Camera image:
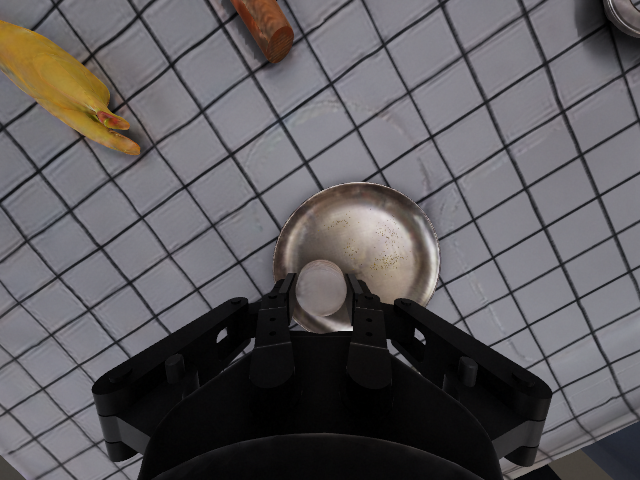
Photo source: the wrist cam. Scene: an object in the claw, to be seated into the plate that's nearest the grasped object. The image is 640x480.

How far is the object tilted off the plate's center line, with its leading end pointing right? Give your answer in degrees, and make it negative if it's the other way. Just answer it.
1
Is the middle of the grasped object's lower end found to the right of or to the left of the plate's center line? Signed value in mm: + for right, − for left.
-32.1
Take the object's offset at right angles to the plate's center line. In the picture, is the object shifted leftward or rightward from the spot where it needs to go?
It's shifted leftward.
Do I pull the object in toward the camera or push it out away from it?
Pull it in toward the camera, 2.0 mm.
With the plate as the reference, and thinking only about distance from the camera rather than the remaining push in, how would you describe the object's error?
Further from the camera than the target
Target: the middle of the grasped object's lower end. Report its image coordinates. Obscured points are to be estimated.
(321, 282)
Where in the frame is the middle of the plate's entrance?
(357, 268)
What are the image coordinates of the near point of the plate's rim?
(336, 188)
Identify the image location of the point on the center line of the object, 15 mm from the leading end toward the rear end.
(321, 290)
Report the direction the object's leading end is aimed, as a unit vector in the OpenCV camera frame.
[0.01, -0.19, 0.98]
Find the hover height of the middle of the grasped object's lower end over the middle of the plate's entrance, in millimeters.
3.2 mm
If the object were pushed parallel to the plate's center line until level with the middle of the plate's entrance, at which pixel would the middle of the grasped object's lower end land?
(321, 281)
